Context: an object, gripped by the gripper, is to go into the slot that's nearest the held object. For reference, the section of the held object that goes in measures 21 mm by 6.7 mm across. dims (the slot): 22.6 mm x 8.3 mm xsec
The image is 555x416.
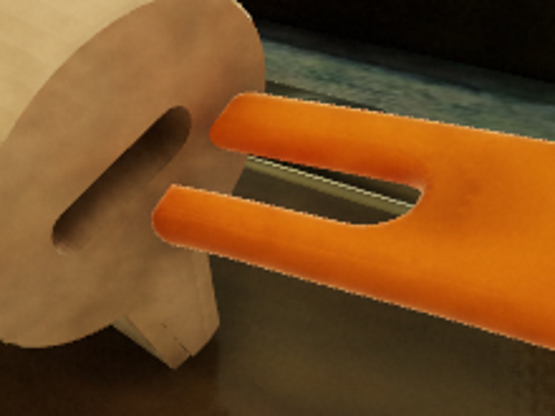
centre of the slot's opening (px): [122, 181]
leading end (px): [194, 164]
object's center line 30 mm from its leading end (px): [479, 226]
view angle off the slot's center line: 58.8 degrees
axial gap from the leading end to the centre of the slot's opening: 3.5 mm
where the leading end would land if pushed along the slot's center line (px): [170, 150]
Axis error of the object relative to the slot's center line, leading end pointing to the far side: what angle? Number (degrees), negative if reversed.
6.9
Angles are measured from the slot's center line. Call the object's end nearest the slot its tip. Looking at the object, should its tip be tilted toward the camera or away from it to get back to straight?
toward
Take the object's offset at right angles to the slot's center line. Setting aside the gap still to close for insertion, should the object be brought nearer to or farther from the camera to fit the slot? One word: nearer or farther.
nearer
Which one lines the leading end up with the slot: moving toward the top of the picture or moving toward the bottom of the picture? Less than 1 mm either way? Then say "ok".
down
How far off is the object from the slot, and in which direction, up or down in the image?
5.8 mm up
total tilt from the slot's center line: 15.6 degrees
